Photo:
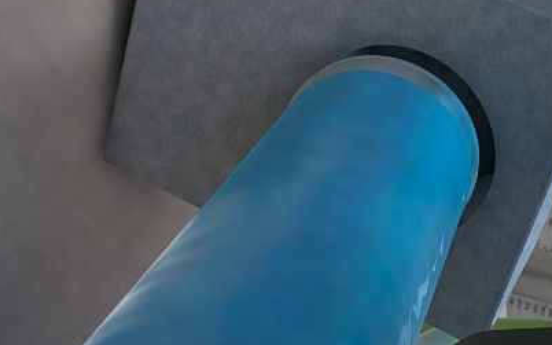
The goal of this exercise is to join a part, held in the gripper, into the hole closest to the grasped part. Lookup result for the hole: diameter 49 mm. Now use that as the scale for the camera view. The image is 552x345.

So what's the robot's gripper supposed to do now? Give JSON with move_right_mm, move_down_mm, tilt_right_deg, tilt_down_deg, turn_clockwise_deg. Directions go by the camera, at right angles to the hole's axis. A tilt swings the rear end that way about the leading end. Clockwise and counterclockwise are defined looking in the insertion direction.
{"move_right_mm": 2.1, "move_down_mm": 0.6, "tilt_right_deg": -8, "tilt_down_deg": -4, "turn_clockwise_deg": 0}
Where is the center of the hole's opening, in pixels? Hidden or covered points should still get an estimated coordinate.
(394, 145)
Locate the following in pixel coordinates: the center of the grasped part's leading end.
(381, 146)
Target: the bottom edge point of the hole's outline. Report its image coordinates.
(395, 239)
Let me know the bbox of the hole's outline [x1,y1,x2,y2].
[300, 45, 495, 241]
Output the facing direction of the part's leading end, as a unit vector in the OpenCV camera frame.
[0.21, -0.36, 0.91]
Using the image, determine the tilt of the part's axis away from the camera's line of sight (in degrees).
29 degrees
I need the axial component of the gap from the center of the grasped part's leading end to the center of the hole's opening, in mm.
2.9 mm
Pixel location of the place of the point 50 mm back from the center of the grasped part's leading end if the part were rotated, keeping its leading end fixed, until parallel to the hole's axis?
(284, 238)
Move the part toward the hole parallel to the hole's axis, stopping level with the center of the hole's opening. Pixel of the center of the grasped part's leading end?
(386, 142)
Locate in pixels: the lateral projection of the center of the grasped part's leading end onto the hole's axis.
(390, 150)
